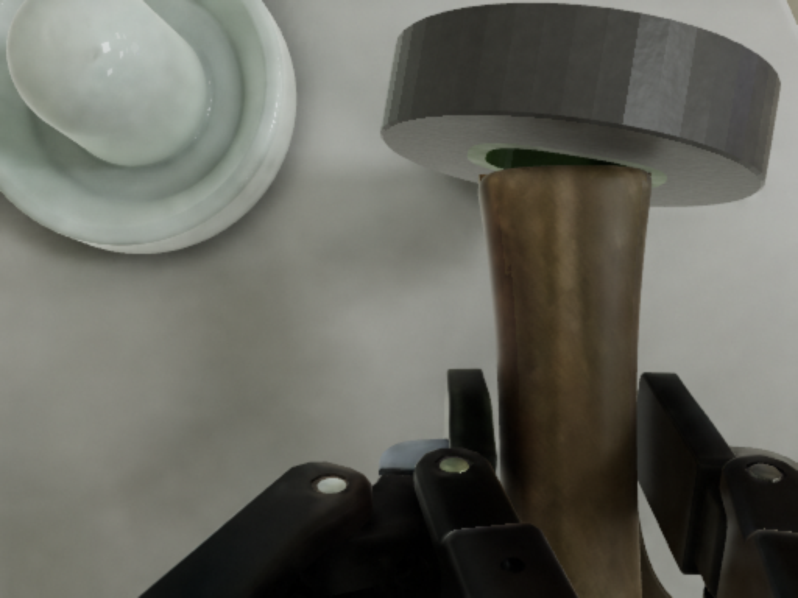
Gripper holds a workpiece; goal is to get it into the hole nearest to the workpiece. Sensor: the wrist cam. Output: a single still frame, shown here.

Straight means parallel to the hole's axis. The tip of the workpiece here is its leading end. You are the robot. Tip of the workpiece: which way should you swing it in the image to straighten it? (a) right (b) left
a

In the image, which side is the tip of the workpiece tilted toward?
Left

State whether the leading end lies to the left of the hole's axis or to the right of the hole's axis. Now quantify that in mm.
0.1 mm right
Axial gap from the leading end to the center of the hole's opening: 5.7 mm
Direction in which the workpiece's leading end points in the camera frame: [-0.02, -1.00, 0.04]
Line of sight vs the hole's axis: 78°
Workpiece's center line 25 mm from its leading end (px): (565, 300)
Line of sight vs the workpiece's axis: 80°

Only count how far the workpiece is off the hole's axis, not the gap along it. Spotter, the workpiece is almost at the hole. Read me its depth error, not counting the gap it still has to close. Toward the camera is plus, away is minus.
+21.3 mm
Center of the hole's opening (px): (563, 168)
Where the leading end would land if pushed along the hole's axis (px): (567, 146)
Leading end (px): (562, 174)
